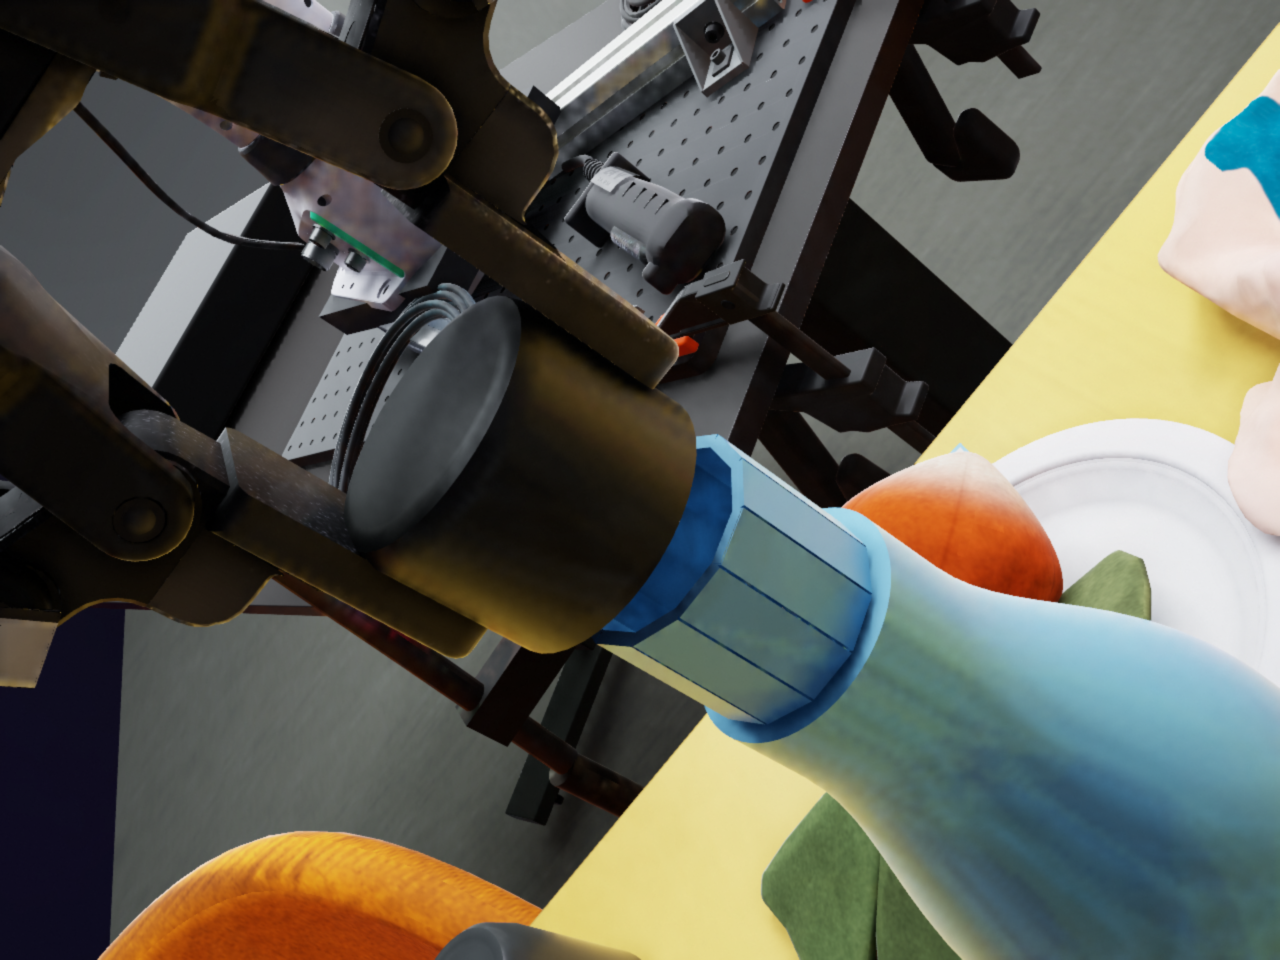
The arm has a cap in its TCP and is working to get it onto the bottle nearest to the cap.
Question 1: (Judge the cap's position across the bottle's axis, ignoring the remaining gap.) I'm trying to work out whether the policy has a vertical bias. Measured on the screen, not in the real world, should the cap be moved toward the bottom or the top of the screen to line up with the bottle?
Top
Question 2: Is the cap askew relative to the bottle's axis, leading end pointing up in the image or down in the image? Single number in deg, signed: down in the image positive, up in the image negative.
-0.4
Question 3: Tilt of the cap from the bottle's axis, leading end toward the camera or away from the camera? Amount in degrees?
0.1° away
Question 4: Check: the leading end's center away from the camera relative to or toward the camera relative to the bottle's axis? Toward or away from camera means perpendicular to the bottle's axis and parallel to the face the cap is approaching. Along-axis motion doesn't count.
Away
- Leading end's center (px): [597, 522]
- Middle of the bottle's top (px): [656, 537]
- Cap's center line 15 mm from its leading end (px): [508, 466]
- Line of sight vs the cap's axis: 61.0°
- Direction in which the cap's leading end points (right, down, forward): [0.73, 0.48, 0.49]
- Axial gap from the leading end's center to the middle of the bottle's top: 7.6 mm
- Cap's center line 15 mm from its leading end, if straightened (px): [508, 465]
